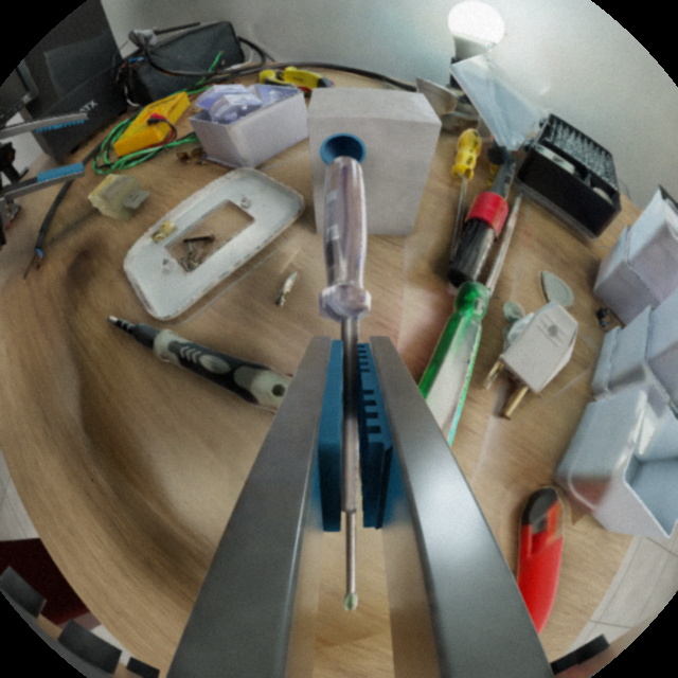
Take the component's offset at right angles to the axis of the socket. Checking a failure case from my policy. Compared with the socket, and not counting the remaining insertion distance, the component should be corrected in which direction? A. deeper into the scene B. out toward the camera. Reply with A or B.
B
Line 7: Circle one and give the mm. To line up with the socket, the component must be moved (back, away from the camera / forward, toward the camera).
Forward, toward the camera, 4.2 mm
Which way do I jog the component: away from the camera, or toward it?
toward
